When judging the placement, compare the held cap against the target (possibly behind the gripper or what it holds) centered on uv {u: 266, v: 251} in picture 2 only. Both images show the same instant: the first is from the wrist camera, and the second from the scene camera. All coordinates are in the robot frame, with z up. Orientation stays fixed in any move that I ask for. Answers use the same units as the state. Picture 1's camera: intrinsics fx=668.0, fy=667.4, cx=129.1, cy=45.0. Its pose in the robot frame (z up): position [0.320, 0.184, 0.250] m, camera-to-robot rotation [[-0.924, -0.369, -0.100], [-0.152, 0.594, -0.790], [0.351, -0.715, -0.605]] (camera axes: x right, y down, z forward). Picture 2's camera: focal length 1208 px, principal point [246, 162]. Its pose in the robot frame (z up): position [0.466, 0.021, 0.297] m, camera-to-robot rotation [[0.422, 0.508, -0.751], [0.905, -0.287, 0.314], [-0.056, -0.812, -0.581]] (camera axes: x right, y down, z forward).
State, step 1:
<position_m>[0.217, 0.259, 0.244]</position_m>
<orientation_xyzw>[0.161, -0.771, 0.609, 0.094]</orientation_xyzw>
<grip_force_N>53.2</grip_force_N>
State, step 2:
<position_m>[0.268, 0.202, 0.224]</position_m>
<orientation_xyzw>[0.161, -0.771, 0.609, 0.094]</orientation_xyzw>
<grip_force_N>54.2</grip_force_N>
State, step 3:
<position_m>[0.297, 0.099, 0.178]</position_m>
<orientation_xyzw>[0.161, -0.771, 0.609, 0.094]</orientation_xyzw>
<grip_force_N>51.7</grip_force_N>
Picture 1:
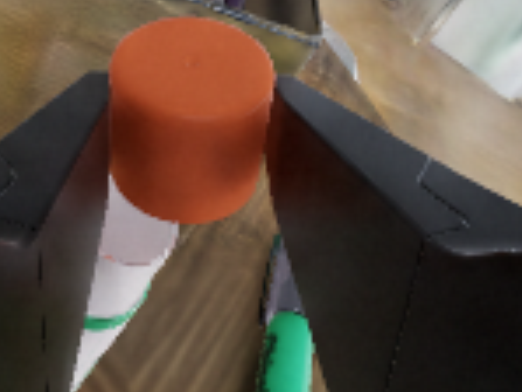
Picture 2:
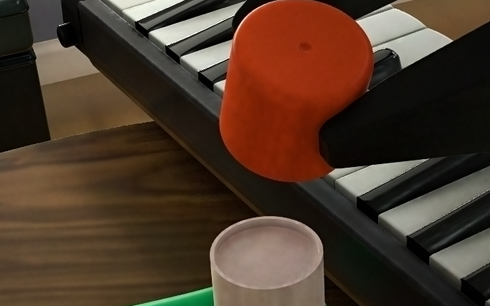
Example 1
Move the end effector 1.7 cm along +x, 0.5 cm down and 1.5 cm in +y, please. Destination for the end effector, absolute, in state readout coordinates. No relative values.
[0.314, 0.114, 0.173]
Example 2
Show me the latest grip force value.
51.7 N
